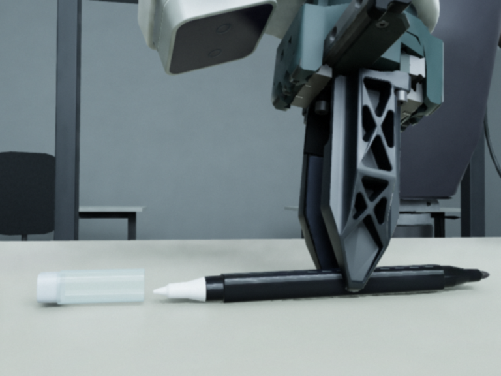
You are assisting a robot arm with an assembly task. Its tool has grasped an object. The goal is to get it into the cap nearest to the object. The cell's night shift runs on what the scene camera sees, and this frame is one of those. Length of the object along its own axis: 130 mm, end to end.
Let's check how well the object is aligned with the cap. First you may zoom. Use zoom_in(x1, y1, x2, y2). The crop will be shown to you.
zoom_in(120, 230, 240, 350)
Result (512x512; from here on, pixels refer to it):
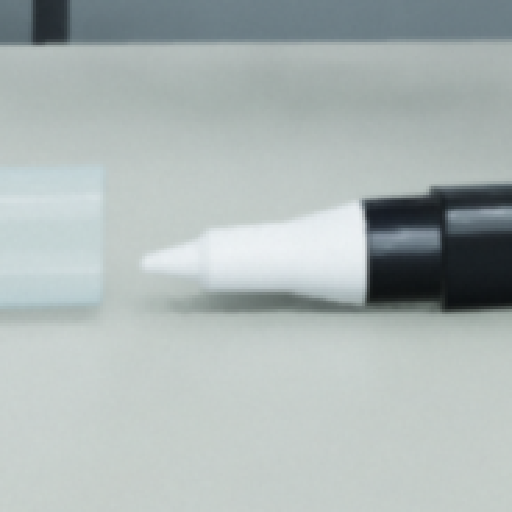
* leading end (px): (138,264)
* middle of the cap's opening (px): (103,234)
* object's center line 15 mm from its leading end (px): (330,254)
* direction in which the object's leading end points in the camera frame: [-0.97, 0.00, -0.23]
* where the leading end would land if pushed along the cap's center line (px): (102,265)
